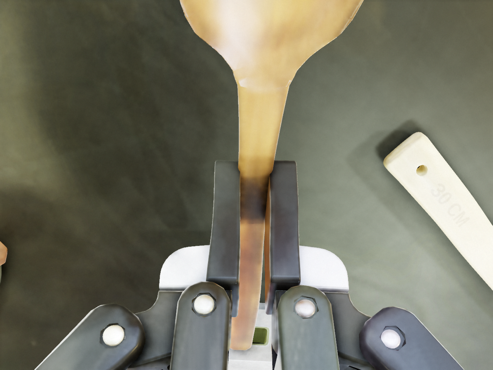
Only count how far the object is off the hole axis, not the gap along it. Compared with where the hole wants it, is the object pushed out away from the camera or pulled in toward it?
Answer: Pulled in
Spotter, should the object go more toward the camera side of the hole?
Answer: No
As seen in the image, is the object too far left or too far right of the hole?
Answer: Too far left
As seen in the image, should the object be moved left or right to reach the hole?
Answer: Right
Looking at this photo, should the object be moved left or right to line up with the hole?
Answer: It should be moved right.
